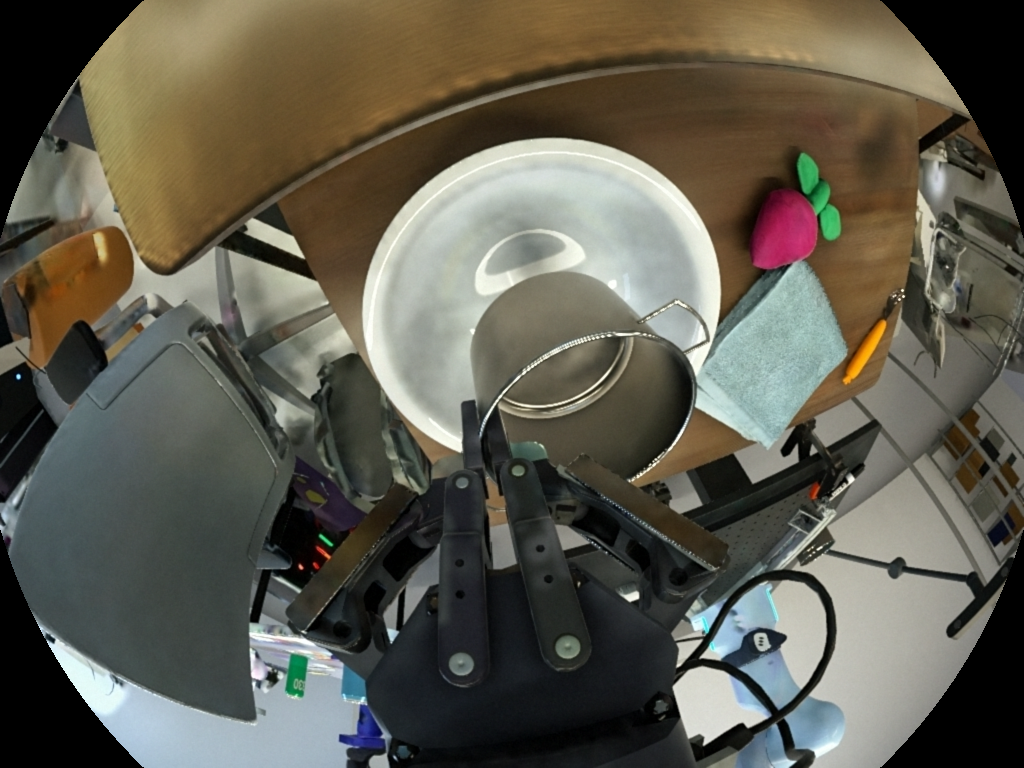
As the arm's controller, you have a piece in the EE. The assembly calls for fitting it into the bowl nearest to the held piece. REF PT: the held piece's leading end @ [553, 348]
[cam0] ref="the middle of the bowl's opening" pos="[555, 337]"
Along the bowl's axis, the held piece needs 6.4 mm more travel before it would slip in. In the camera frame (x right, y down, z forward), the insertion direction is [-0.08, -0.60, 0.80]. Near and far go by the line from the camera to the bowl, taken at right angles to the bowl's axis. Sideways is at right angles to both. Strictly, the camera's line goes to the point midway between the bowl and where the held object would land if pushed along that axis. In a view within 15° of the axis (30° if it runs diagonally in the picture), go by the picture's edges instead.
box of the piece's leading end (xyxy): [470, 270, 629, 411]
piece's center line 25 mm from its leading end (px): [567, 375]
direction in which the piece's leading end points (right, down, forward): [-0.18, -0.60, 0.78]
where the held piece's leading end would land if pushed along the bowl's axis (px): [551, 342]
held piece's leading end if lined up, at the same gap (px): [557, 343]

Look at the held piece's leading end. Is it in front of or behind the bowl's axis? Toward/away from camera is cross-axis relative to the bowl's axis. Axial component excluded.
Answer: behind

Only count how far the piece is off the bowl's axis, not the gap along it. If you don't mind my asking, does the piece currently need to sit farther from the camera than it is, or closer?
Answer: closer

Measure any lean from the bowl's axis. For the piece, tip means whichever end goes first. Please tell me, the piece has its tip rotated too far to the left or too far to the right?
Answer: Too far to the left.

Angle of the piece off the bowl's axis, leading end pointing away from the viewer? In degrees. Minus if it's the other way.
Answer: -3

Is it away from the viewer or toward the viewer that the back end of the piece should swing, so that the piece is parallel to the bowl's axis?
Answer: toward
